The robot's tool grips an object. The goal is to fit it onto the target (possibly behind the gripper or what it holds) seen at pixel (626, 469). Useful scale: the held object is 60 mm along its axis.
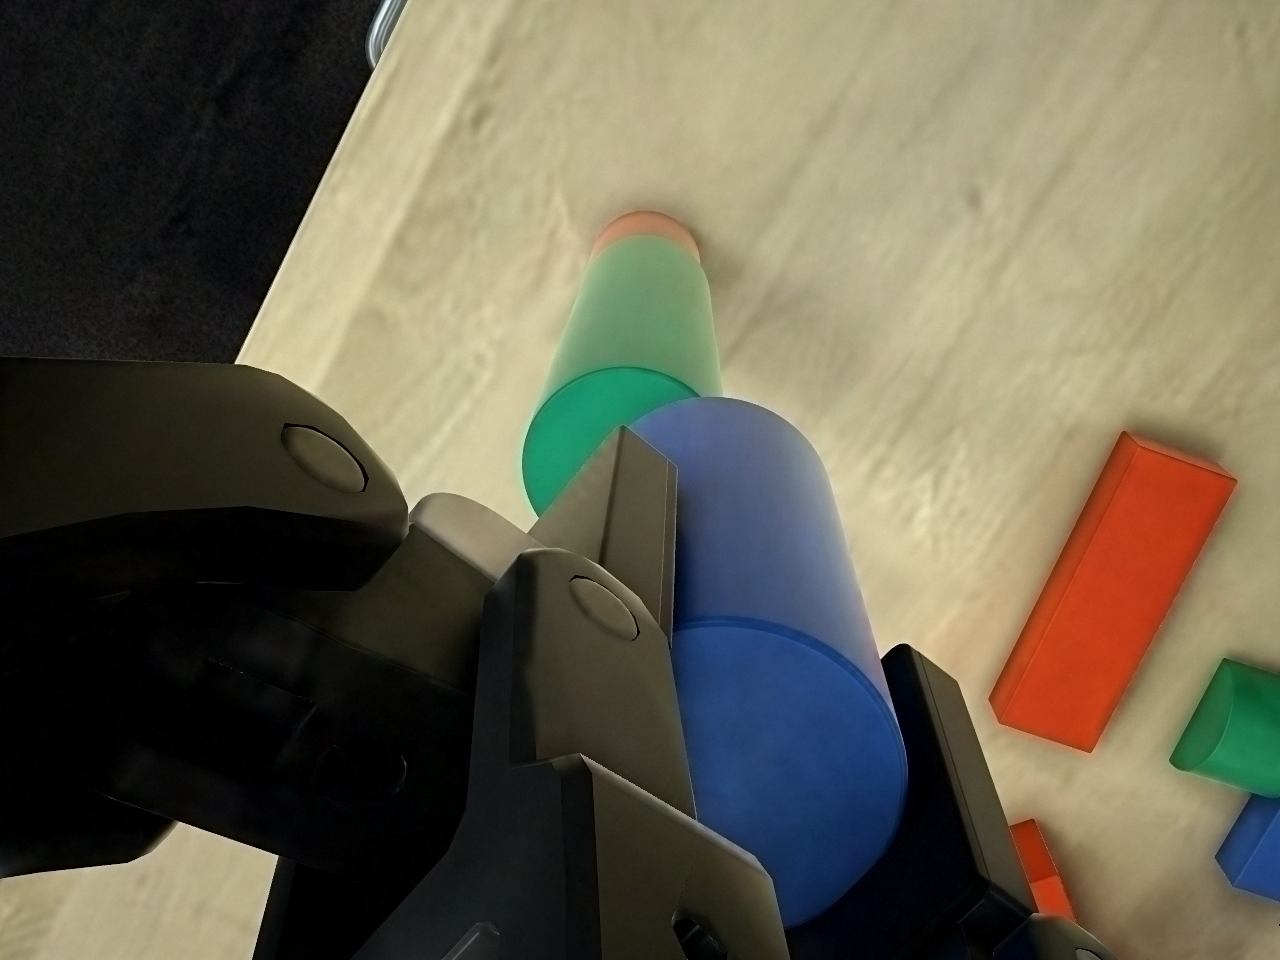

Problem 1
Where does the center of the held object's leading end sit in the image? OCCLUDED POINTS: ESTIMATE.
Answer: (710, 512)
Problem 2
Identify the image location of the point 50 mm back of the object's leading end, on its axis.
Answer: (717, 725)
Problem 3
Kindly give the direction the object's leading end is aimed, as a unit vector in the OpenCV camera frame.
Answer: [0.04, -0.34, 0.94]
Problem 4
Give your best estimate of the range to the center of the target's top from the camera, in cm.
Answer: 18.5 cm
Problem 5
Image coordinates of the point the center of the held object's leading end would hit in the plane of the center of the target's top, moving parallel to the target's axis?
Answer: (706, 445)
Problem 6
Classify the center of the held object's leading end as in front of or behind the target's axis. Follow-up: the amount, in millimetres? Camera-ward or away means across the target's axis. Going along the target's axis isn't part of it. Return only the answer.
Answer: in front, 3.9 mm
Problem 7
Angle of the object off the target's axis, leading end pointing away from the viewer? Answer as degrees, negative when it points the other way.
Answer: 0
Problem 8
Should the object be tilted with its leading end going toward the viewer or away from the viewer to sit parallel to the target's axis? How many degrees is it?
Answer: 0 degrees
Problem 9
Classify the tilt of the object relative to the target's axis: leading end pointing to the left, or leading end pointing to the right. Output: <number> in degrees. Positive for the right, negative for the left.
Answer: 1
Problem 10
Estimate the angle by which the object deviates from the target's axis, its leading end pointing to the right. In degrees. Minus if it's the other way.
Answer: 1
